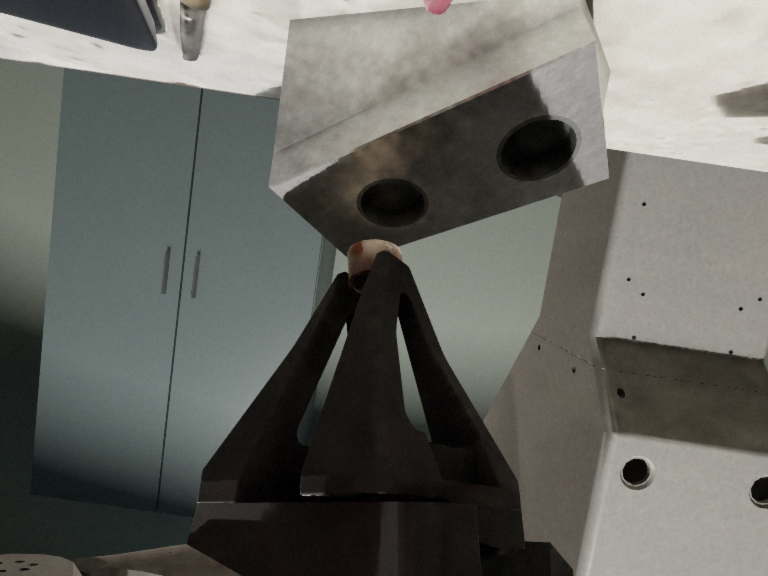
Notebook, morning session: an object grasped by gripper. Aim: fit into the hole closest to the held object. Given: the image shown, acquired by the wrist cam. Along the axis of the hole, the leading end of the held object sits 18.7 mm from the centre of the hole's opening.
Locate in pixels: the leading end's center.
[374, 253]
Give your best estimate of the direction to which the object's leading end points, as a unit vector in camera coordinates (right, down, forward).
[-0.04, -0.90, 0.43]
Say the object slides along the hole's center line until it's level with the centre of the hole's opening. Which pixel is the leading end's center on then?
[373, 212]
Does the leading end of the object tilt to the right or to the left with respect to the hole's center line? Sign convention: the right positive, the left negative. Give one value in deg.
-1
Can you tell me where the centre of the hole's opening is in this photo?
[392, 204]
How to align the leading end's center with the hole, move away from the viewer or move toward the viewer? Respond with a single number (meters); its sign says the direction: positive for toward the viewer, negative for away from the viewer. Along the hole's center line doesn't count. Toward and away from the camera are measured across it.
0.004
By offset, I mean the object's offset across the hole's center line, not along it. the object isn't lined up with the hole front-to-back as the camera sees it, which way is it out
back, away from the camera
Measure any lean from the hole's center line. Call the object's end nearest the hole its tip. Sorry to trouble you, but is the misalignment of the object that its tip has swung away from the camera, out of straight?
No
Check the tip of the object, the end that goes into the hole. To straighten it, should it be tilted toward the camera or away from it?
Away from it
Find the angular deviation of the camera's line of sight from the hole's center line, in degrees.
49°
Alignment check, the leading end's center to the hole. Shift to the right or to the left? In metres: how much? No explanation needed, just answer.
Right, 0.007 m
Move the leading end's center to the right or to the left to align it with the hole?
Right
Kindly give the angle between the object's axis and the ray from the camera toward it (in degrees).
60°
